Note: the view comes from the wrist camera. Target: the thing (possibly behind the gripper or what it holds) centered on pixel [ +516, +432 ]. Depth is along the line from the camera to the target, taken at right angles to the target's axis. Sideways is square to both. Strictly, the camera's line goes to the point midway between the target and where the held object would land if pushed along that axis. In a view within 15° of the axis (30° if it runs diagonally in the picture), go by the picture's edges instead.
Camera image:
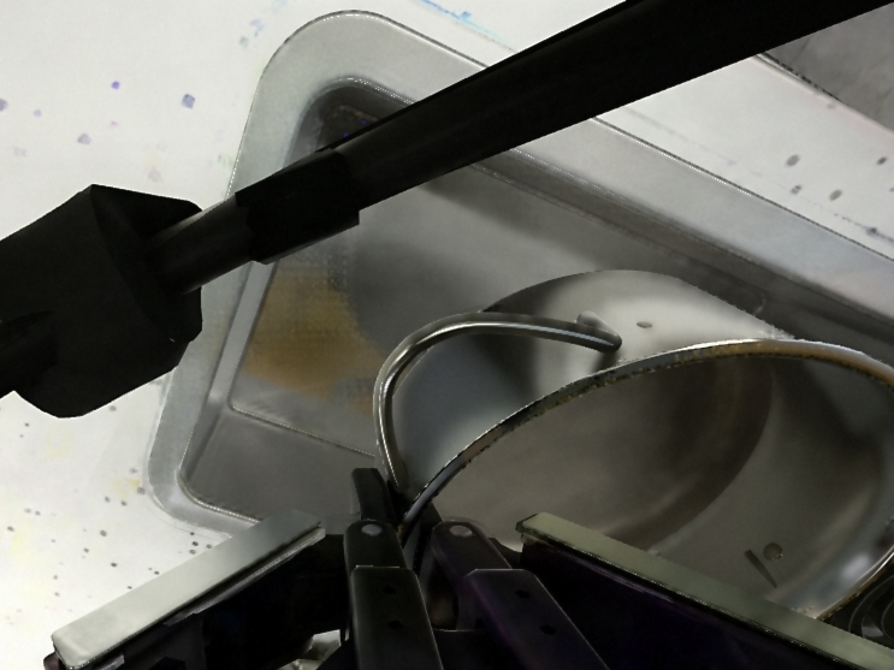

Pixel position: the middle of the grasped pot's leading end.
(545, 432)

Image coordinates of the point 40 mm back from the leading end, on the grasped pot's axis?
(597, 514)

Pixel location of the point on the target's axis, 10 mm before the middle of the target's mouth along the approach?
(524, 446)

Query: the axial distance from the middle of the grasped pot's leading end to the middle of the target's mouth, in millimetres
17.1 mm

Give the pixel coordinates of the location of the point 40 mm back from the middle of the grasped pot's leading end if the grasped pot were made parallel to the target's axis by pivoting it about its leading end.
(592, 506)

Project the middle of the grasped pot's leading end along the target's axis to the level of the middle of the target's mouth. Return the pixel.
(529, 407)

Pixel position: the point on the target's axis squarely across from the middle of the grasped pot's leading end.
(530, 457)

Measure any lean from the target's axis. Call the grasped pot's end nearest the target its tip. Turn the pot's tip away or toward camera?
away

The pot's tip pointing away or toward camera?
toward

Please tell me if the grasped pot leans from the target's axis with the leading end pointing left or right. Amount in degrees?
left, 1°

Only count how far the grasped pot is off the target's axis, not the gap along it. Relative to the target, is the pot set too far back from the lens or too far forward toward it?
Too far forward toward the lens, 7.1 mm.

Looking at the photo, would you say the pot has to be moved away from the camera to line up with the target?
Yes
